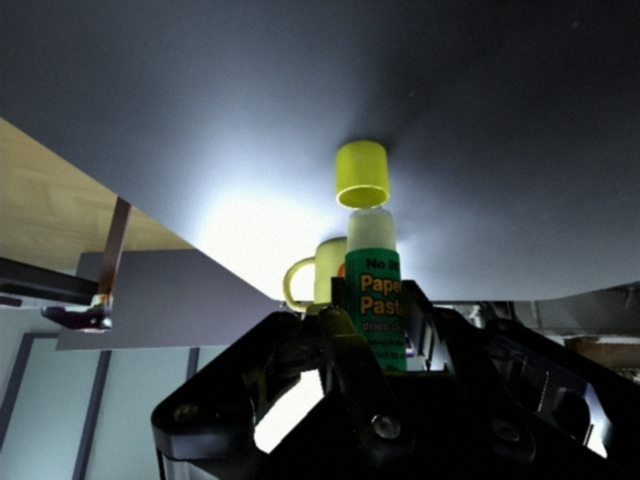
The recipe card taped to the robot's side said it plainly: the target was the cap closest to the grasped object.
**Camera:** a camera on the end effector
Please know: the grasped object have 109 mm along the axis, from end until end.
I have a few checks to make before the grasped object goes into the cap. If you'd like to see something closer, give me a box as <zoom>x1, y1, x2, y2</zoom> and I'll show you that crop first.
<zoom>250, 110, 500, 360</zoom>
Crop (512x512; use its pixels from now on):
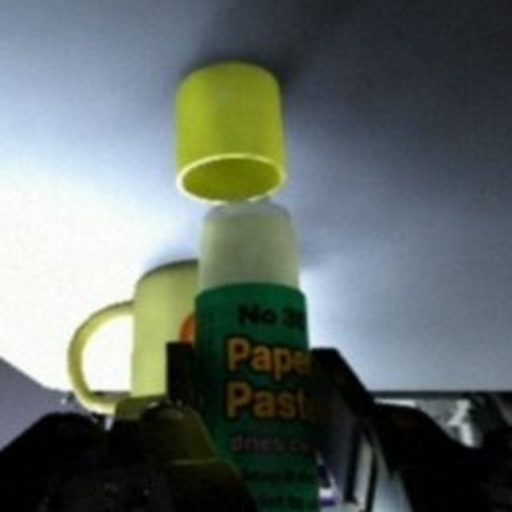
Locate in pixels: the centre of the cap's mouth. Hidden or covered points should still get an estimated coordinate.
(230, 181)
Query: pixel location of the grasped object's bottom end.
(246, 218)
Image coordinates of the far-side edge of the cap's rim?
(232, 201)
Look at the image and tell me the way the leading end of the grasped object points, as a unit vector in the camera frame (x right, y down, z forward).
[0.03, -0.93, 0.36]
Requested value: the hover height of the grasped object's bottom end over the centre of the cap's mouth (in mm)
8.9
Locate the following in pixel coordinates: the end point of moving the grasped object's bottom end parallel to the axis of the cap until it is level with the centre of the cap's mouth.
(244, 190)
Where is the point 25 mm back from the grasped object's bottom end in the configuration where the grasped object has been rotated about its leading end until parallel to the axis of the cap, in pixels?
(250, 303)
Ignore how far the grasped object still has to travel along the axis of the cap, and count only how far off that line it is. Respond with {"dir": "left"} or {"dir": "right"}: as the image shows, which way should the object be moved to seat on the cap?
{"dir": "left"}
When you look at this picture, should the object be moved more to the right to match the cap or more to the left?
left
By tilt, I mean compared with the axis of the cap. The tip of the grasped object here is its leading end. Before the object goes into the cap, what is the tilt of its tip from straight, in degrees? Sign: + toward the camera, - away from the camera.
-2°
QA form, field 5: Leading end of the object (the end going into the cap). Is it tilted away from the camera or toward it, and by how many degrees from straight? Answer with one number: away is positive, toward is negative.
2°
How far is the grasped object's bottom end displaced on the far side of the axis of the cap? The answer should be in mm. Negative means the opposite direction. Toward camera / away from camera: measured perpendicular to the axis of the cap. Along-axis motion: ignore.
6.3
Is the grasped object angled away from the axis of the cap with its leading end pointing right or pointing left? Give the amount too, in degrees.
1° right
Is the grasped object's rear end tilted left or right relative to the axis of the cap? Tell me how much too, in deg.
1° left
